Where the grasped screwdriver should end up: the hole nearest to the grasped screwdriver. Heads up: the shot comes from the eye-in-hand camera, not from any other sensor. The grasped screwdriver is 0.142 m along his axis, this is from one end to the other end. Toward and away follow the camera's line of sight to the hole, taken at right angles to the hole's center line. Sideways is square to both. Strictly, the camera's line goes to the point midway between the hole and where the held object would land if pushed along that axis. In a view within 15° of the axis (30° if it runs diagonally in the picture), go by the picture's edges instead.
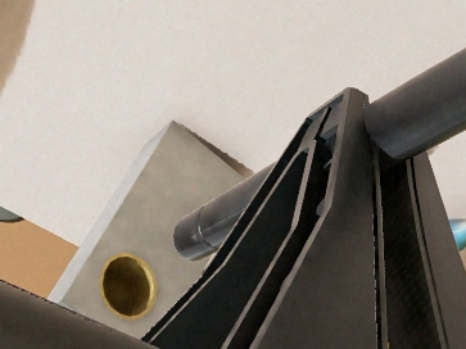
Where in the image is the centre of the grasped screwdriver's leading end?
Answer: (191, 238)

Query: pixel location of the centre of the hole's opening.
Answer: (128, 286)

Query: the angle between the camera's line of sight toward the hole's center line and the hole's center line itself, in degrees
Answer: 33°

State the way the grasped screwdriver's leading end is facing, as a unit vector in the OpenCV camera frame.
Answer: [-0.44, 0.30, 0.85]

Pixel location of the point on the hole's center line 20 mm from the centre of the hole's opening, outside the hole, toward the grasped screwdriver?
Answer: (167, 260)

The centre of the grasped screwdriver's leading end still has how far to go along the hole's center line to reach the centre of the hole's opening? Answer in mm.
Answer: 28.8 mm

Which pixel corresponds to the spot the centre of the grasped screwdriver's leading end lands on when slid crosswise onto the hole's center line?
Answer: (186, 248)

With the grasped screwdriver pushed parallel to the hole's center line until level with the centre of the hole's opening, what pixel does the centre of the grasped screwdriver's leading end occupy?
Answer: (133, 277)

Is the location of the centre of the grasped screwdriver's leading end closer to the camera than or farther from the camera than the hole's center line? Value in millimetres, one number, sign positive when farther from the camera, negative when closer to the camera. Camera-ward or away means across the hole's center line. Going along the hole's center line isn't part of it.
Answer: 2.7

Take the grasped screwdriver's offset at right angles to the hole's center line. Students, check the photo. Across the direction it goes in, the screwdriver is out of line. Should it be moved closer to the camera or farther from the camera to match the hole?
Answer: Closer

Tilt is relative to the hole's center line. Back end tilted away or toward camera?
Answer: toward

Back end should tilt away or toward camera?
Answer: away

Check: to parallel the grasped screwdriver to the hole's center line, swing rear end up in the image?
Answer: Yes

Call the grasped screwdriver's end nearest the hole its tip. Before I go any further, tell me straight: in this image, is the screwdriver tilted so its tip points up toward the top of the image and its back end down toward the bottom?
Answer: Yes
